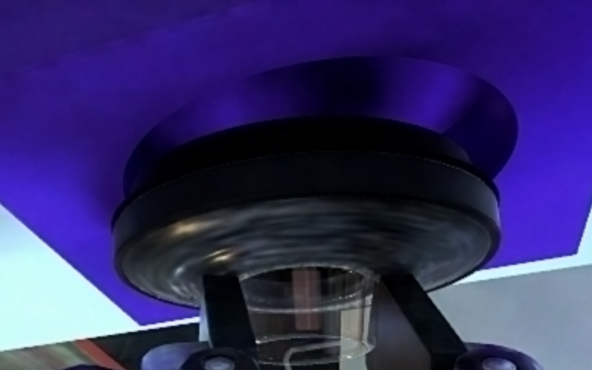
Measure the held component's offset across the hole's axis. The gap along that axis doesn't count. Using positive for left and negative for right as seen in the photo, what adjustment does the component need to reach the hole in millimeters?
-4.1 mm

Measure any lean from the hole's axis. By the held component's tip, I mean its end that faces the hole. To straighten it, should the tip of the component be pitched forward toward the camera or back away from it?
The tip should be pitched back away from the camera.

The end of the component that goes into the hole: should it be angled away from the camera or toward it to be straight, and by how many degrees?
Away from the camera, 4°

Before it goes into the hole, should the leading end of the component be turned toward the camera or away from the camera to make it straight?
away

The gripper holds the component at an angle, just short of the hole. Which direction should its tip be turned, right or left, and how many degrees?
Left, 4 degrees

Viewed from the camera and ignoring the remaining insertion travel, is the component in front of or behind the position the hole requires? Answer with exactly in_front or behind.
in_front

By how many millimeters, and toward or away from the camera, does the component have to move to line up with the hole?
3.6 mm away from the camera.
